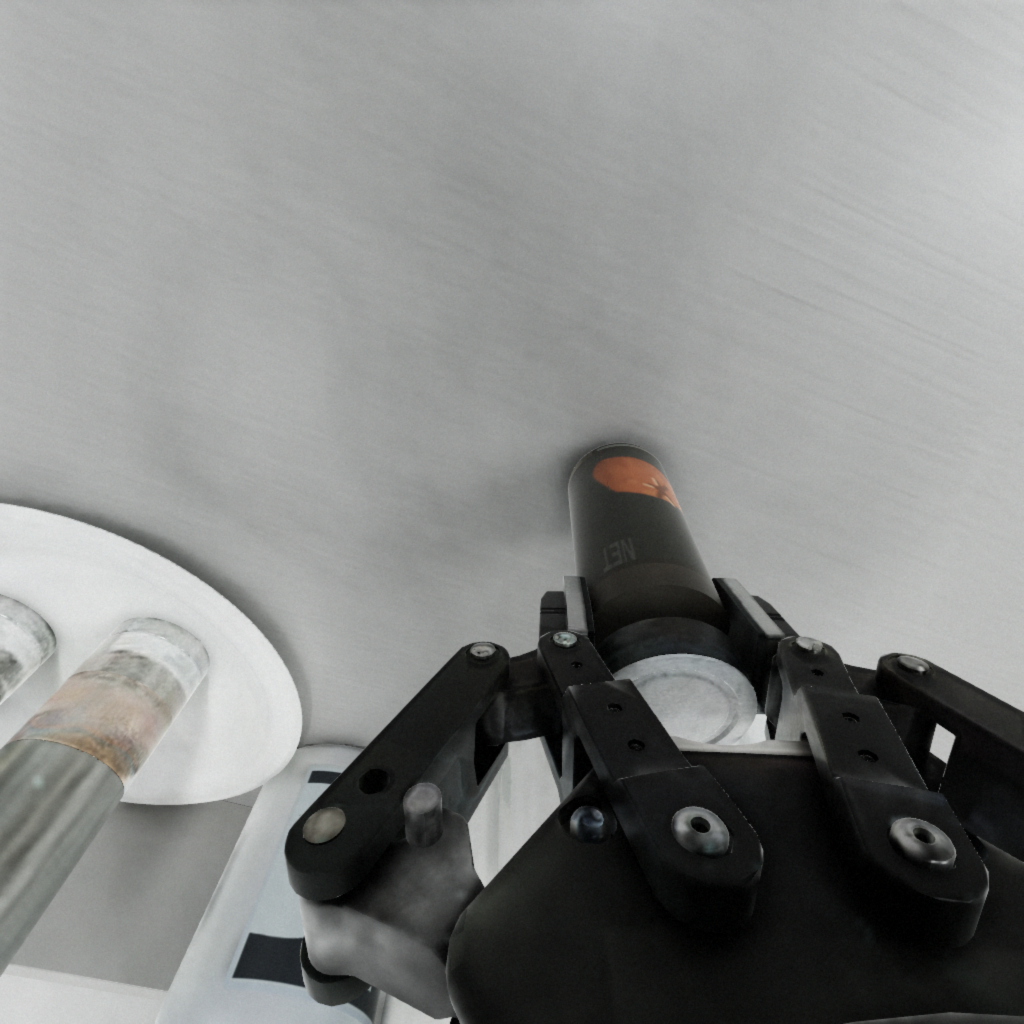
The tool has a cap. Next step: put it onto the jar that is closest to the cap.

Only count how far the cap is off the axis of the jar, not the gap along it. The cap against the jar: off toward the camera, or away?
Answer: away

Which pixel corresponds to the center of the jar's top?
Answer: (655, 641)

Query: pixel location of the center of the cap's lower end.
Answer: (661, 674)

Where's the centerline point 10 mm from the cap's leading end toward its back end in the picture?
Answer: (669, 705)

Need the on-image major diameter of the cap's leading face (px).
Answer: 156

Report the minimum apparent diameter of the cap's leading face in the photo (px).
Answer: 105

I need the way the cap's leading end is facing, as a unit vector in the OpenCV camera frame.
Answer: [0.04, -0.52, 0.85]

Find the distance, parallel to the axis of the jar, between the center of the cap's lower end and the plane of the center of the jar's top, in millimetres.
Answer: 8.4 mm

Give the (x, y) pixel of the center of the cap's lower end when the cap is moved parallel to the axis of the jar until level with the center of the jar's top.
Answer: (655, 650)

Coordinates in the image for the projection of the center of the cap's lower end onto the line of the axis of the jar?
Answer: (661, 664)

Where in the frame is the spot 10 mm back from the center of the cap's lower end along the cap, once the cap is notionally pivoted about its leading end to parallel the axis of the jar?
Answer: (669, 705)

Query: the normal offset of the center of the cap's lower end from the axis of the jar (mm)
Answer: 3.5
